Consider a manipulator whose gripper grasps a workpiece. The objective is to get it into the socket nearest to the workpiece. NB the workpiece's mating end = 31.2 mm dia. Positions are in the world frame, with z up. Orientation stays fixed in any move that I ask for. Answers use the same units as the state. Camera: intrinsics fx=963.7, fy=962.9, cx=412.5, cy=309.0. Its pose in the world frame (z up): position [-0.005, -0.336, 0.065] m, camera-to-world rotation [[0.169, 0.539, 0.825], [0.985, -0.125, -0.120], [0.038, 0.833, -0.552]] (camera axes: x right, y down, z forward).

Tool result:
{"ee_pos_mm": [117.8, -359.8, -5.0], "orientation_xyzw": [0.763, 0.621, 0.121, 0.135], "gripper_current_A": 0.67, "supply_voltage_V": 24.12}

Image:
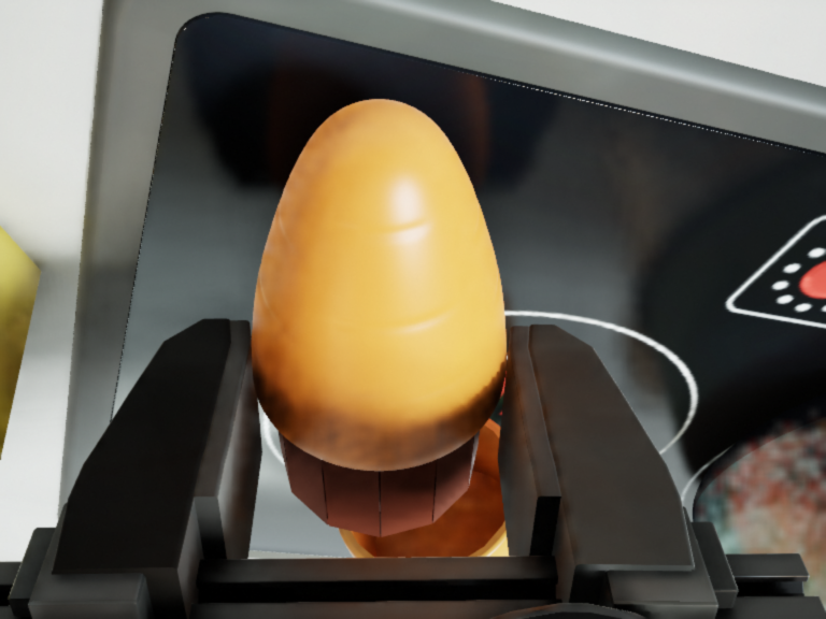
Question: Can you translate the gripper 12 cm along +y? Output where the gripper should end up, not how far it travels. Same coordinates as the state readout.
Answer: [117.8, -239.8, -5.0]
